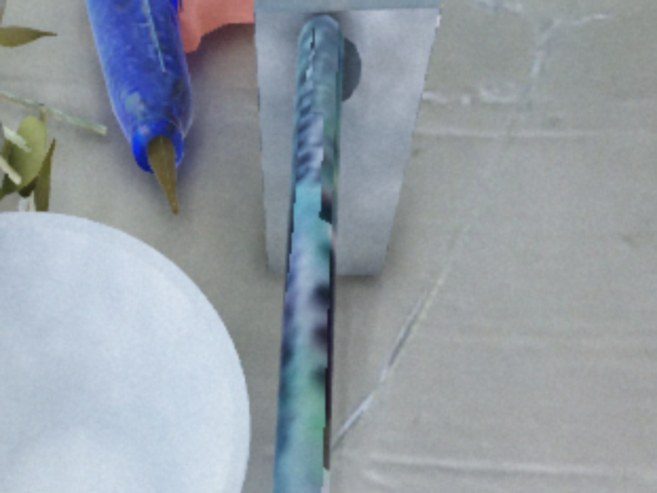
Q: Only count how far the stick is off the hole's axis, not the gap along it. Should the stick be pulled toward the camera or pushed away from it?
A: pushed
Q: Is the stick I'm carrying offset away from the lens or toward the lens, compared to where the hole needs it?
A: It's offset toward the lens.
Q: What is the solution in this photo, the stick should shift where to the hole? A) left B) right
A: B
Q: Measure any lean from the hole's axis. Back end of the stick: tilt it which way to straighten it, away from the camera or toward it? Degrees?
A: Away from the camera, 2°
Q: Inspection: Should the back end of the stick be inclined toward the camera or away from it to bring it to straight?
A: The back end should be inclined 2° away from the camera.
